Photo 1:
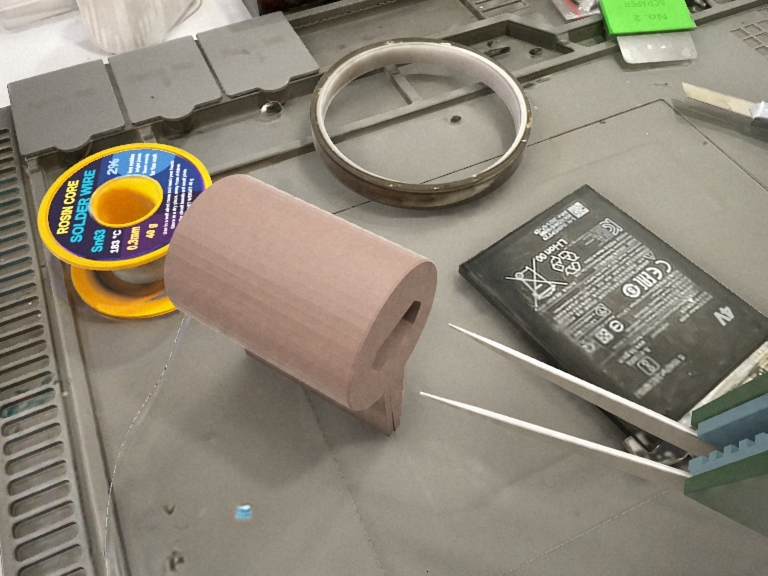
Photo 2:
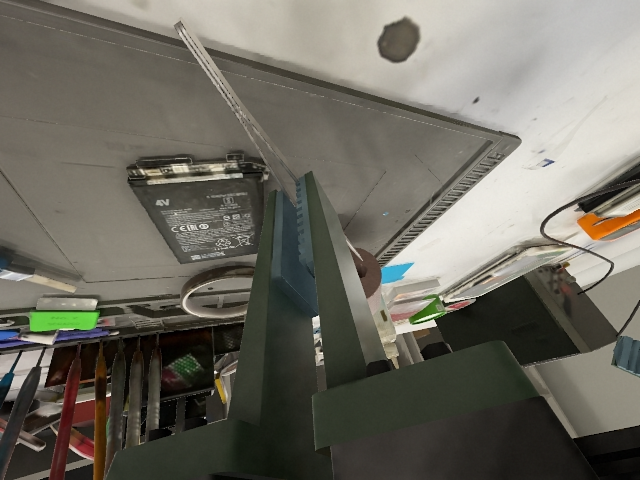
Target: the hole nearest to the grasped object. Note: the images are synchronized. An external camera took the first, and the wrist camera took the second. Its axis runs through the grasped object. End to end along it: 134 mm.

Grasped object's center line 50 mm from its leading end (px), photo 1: x=646, y=444
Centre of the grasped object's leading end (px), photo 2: x=349, y=267
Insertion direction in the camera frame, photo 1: [-0.84, -0.42, 0.33]

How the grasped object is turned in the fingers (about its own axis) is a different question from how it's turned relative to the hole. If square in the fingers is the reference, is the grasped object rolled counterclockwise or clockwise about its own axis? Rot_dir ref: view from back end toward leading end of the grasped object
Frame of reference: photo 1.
Counterclockwise

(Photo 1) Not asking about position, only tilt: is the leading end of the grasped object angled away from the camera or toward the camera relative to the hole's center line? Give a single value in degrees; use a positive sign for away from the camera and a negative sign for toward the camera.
-10.5

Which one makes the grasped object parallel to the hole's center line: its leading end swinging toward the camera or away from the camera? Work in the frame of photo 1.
Away

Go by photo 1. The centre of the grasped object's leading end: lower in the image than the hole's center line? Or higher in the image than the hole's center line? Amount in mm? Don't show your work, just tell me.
Lower, 0.2 mm
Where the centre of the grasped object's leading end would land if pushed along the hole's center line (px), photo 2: x=350, y=273
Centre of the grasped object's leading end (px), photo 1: x=434, y=357
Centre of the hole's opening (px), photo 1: x=396, y=336
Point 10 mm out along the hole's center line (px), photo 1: x=433, y=355
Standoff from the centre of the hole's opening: 10.4 mm
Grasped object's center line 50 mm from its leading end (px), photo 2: x=319, y=223
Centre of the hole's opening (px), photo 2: x=351, y=273
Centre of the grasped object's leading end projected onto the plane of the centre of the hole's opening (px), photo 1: x=396, y=337

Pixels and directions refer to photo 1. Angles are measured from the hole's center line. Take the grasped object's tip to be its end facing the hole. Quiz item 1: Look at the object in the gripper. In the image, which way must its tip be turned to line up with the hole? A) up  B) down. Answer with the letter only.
A

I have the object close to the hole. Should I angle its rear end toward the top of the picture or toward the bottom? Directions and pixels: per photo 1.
Bottom

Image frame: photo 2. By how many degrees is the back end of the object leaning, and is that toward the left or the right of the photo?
9.8°, toward the left.

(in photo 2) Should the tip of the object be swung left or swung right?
It should be swung left.
